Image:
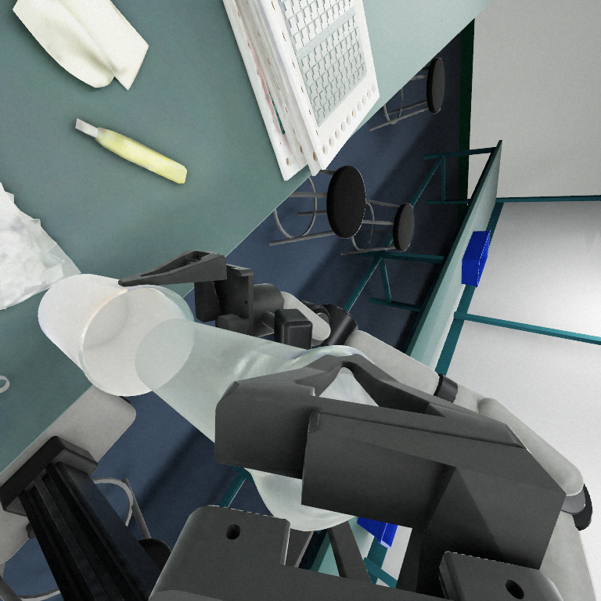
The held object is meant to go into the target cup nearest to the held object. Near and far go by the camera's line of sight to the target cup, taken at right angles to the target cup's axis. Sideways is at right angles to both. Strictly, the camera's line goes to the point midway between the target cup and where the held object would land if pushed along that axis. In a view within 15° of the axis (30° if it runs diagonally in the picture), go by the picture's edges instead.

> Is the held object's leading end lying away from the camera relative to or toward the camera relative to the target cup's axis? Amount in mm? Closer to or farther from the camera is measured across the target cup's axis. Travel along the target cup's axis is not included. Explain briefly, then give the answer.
Leading end at (171, 353), target cup at (146, 340)
Gap along the axis ≈ 31.9 mm
Pushed straight in, it lands at (149, 342)
Its miss has a component of 4.0 px away from the camera
Scale that way ≈ 1.16 px/mm
Offset = 4.0 / 1.16 = 3.4 mm
Answer: Away, 3.4 mm
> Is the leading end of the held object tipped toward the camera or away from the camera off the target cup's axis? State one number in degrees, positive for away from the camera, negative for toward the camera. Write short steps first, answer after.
Leading end at (171, 353)
50 mm back along its center line: (216, 375)
If it were straight, that would be at (214, 375)
The difference has a component of 1.8 px away from the camera
At about 1.15 px/mm, that's 1.8 / 1.15 = 1.6 mm
Its back end leans asin(1.6 / 50) = 2° that way, so its leading end points toward the camera
Answer: -2
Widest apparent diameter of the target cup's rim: 119 px
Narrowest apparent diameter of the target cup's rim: 96 px
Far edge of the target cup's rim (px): (184, 360)
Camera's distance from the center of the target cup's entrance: 26.4 cm
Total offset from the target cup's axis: 3.5 mm
